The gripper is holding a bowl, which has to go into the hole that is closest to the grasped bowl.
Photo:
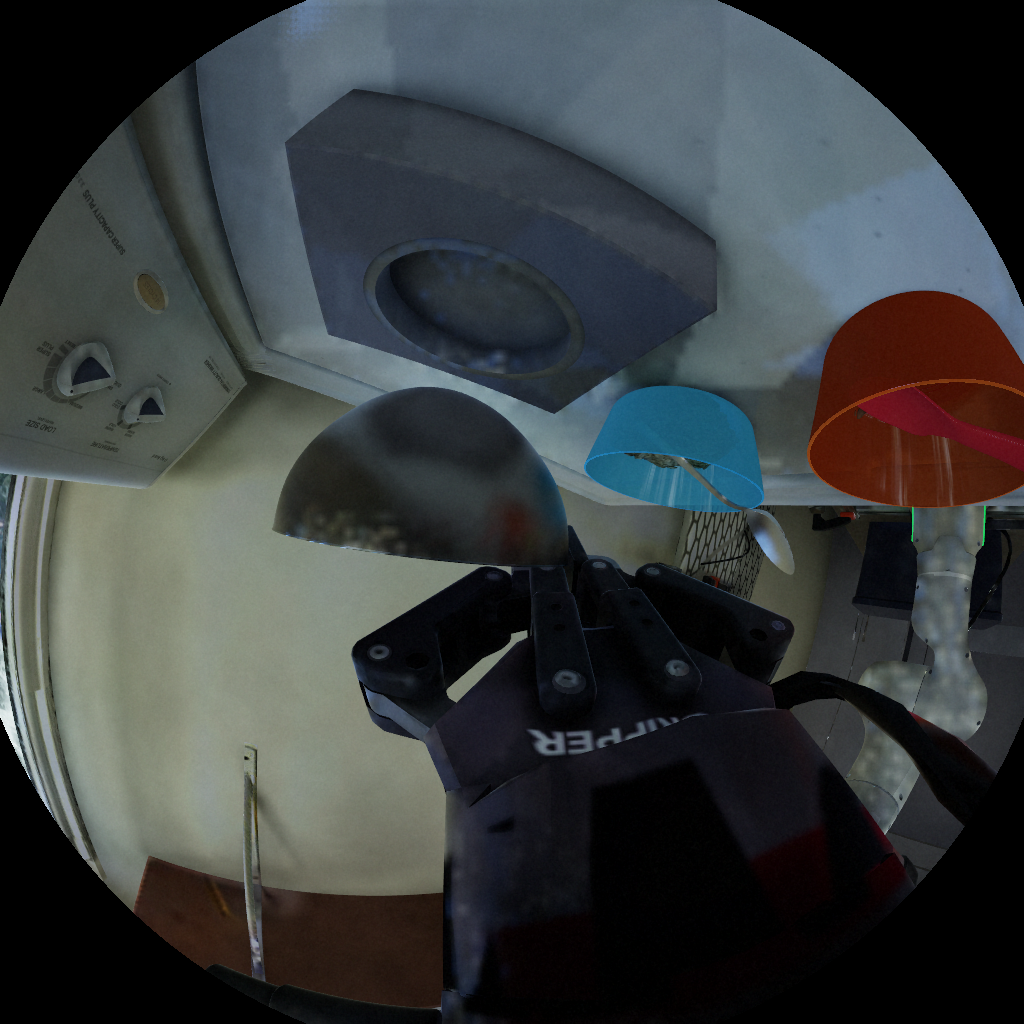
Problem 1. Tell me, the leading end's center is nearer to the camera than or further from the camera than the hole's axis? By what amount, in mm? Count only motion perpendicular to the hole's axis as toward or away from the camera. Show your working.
Leading end at [441, 401], hole at [469, 322]
Gap along the axis ≈ 25.9 mm
Pushed straight in, it lands at [460, 352]
Its miss has a component of 31.3 px further from the camera
Scale that way ≈ 1.15 px/mm
Offset = 31.3 / 1.15 = 27.2 mm
Answer: further, 27.2 mm
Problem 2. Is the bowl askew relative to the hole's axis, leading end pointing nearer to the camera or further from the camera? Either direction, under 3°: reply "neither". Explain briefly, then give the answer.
If it were straight, the bowl would be seen about 70° from end-on
It's seen about 71° from end-on
Its tail end leans 71 - 70 = 1° further from the camera, so its leading end points nearer to the camera
Answer: neither
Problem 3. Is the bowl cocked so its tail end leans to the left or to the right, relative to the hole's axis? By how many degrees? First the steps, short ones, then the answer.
Leading end at [441, 401]
50 mm back along its center line: [423, 515]
If it were straight, that would be at [404, 511]
The difference has a component of 19.4 px to the right
At about 2.39 px/mm, that's 19.4 / 2.39 = 8.1 mm
Its tail end leans asin(8.1 / 50) = 9° that way, so its leading end points to the left
Answer: right, 9°
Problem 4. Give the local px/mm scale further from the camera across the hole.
1.3
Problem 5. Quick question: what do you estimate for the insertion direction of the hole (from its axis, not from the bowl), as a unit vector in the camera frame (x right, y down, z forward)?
[0.27, -0.95, 0.12]
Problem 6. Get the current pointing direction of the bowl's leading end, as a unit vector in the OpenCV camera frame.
[0.12, -0.99, 0.07]
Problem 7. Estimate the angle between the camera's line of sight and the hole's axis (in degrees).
58°
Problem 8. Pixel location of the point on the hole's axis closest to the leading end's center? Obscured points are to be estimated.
[447, 377]
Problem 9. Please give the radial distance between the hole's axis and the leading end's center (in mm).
27.3 mm
